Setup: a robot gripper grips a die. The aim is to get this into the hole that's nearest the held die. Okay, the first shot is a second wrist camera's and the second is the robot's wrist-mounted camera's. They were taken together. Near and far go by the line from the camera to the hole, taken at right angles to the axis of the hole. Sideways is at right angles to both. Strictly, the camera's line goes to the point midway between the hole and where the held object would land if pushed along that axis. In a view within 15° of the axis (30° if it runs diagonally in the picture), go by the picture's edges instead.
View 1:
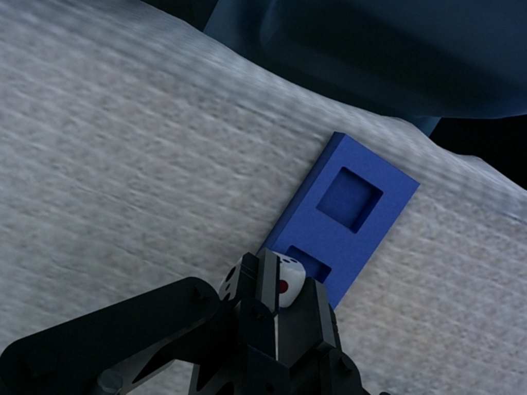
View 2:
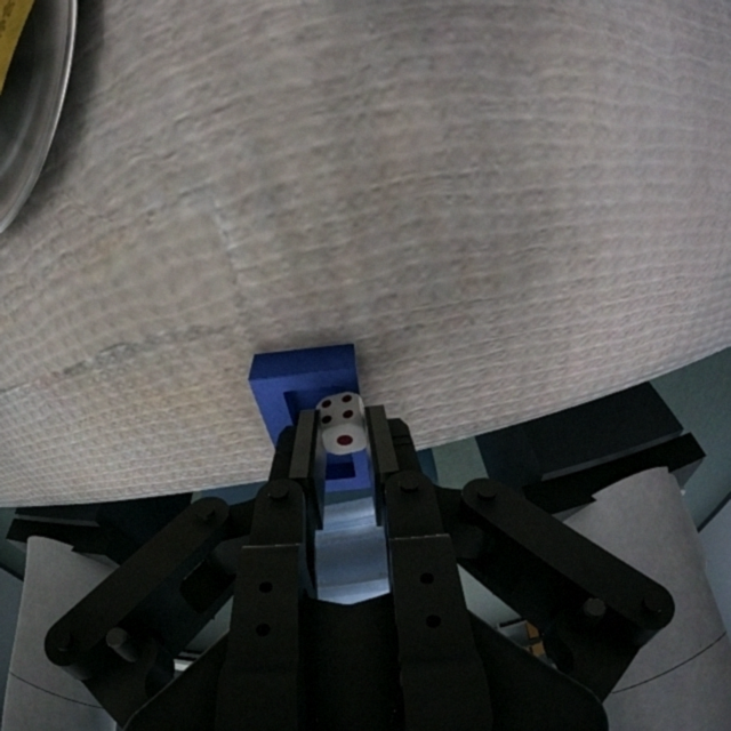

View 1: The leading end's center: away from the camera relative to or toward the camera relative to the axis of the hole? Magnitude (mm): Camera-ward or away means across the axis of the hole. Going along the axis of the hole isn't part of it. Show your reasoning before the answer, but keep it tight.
View 1: leading end at [276, 271], hole at [298, 277]
View 2: leading end at [342, 408], hole at [315, 409]
Let g be the gap along the axis, d the offset away from view 1's camera, and s the offset to the right in view 1
s ≈ -7.7 mm
In view 1 it looks -6.2 mm out along the axis: 0.41 g + 0.91 d + 0.04 s = -6.2
In view 2 it looks -0.7 mm out along the axis: 0.72 g - 0.29 d + 0.63 s = -0.7
Solving: g = 2.7 mm, d = -7.7 mm
Answer: 7.7 mm toward
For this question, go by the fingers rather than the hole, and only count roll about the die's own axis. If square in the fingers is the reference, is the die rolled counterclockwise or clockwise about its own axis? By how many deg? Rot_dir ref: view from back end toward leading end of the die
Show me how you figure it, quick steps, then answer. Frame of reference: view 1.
Across its leading end, its midline runs from [258, 265] to [293, 277]
Square in the fingers, that would run from [260, 261] to [291, 281]
So it's rolled about 13° counterclockwise
Answer: 13° counterclockwise
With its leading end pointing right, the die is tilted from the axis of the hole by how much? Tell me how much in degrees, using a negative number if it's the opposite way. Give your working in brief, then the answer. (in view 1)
Leading end at [276, 271]
10 mm back along its center line: [279, 280]
If it were straight, that would be at [279, 280]
The difference has a component of 0.3 px left
At about 2.52 px/mm, that's 0.3 / 2.52 = 0.1 mm
Its back end leans asin(0.1 / 10) = 1° that way, so its leading end points right
Answer: 1
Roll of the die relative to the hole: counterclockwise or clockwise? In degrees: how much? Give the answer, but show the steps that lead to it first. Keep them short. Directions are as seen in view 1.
Across its leading end, its midline runs from [258, 265] to [293, 277]
Matched to the hole, that would run from [260, 262] to [291, 280]
So it's rolled about 10° counterclockwise
Answer: 10° counterclockwise
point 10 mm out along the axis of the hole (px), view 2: [315, 428]
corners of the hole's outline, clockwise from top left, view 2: [282, 391], [340, 385], [346, 424], [294, 429]
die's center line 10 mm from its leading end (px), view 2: [343, 427]
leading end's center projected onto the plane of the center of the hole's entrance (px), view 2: [342, 402]
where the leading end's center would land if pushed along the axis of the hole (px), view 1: [275, 269]
